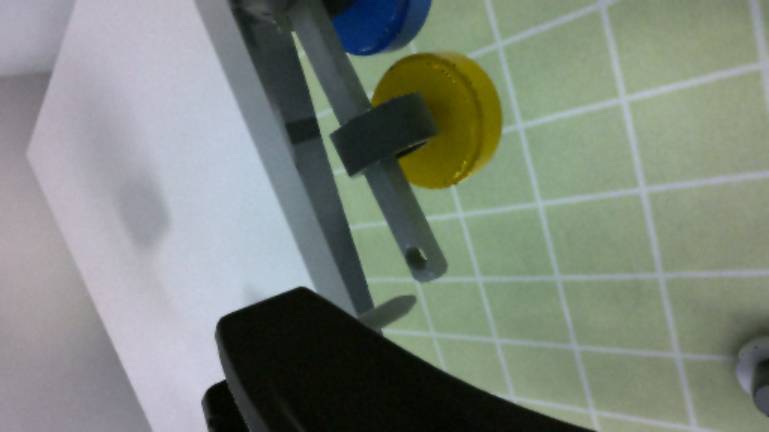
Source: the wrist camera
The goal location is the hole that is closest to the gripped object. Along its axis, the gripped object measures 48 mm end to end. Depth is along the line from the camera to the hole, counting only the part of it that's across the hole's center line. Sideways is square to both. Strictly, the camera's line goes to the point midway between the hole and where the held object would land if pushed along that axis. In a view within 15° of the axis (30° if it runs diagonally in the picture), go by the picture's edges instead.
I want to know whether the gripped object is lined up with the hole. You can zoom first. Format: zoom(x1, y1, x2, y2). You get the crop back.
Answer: zoom(370, 210, 550, 390)
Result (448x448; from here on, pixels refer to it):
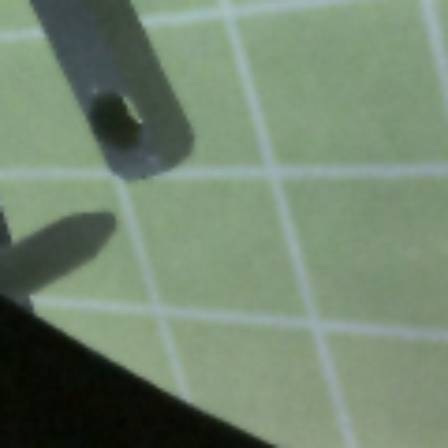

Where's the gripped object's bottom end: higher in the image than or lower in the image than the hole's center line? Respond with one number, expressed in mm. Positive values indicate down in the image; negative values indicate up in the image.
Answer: 8.8

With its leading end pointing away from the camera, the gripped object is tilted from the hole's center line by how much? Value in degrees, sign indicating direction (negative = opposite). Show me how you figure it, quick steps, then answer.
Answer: If it were straight, the gripped object would be seen about 47° from end-on
It's seen about 49° from end-on
Its back end leans 49 - 47 = 2° farther from the camera, so its leading end points closer to the camera
=> -2

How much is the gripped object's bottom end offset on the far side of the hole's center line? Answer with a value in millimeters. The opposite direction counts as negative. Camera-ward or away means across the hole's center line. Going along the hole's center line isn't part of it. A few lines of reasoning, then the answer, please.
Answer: Leading end at x=111, y=220, hole at x=114, y=120
Gap along the axis ≈ 14.1 mm
Pushed straight in, it lands at x=183, y=165
Its miss has a component of 30.9 px closer to the camera
Scale that way ≈ 6.21 px/mm
Offset = 30.9 / 6.21 = 5.0 mm
=> -5.0

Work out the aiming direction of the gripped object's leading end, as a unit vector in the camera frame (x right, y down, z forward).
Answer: [0.70, -0.25, 0.66]

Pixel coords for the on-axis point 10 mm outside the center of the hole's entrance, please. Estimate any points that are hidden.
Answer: x=62, y=154

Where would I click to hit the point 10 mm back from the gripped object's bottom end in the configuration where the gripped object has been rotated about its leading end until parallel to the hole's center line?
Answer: x=52, y=263
